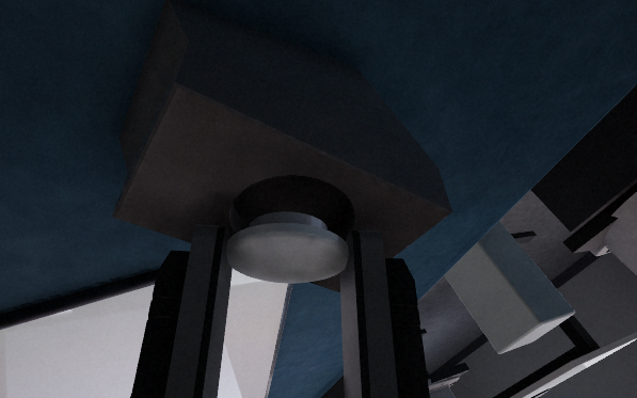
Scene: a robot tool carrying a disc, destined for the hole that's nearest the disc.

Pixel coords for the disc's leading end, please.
[288, 230]
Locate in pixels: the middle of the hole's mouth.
[292, 220]
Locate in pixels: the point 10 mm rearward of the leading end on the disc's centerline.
[286, 269]
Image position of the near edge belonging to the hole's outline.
[292, 175]
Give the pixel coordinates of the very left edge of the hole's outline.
[229, 219]
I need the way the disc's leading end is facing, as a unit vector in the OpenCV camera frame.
[0.03, -0.86, 0.50]
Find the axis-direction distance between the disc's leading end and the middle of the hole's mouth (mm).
2.9
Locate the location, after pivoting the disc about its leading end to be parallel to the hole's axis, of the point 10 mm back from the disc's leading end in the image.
[287, 264]
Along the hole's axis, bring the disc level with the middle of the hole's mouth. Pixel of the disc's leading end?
[288, 221]
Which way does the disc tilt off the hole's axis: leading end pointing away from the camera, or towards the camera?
Towards
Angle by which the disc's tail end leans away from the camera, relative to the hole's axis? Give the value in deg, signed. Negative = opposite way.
13
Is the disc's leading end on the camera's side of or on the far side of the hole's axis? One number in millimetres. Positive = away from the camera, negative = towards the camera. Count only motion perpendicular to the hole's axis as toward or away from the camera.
0.4
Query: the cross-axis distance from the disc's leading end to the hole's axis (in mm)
1.0
